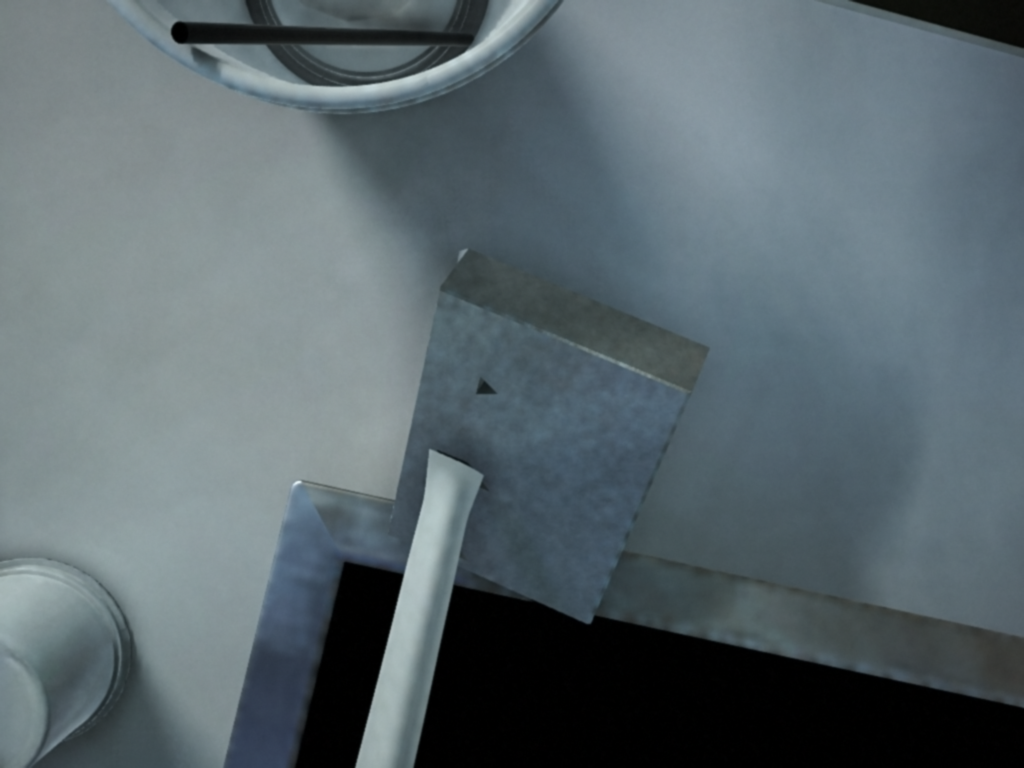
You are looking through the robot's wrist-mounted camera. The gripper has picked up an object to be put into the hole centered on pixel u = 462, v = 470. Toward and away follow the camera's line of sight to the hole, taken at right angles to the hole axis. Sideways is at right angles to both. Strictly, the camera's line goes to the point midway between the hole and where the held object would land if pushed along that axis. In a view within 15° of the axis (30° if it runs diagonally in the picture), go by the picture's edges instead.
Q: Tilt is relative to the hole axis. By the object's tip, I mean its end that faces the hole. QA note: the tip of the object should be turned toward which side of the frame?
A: Right
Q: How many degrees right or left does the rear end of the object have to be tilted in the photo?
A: 13.8° left.
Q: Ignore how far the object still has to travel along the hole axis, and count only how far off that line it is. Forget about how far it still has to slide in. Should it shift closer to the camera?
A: No
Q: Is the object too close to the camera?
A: Yes.
